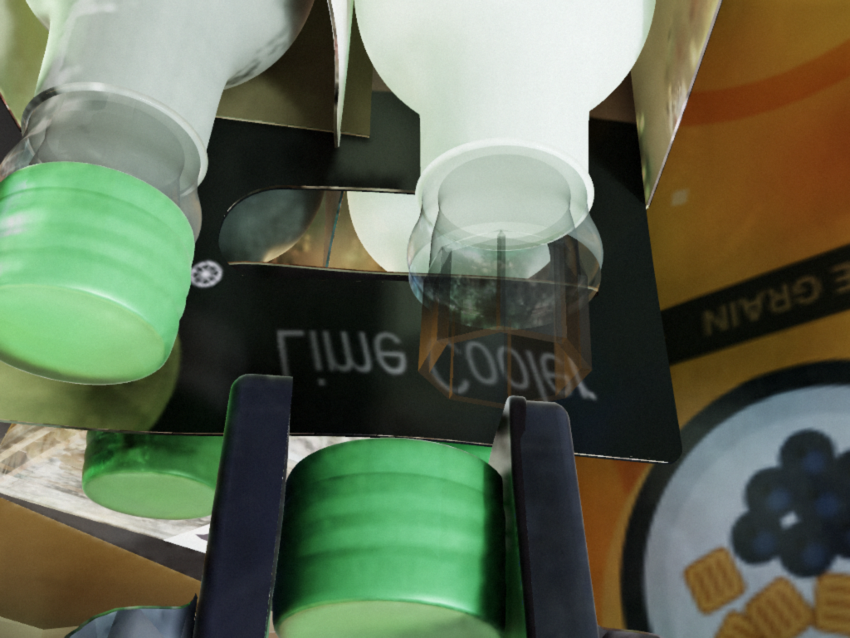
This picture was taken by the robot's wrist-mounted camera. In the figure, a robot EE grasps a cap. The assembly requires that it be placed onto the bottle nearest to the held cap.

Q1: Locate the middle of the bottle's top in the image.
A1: (504, 371)
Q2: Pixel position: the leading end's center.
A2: (398, 486)
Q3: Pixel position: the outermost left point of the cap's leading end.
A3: (287, 483)
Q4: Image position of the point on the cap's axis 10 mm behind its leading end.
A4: (393, 570)
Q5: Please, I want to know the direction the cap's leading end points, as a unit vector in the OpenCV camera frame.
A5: [0.03, -0.81, 0.59]
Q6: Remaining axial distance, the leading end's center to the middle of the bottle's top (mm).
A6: 15 mm
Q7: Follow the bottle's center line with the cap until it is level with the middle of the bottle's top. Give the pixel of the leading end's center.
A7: (405, 372)
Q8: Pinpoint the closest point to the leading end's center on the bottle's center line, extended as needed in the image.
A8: (504, 487)
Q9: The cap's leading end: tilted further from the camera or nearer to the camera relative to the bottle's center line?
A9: further
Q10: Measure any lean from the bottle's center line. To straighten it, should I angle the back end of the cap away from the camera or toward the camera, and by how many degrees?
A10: Away from the camera, 5 degrees
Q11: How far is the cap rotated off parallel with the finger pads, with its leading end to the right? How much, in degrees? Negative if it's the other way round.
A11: +1
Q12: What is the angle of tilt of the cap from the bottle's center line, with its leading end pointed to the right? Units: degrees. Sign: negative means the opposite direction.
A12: -1
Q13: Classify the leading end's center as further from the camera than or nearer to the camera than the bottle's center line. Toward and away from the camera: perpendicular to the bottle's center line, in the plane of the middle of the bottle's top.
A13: further
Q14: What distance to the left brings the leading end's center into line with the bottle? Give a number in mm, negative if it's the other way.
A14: -12
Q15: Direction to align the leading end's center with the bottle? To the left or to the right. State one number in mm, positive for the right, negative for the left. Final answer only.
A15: +12
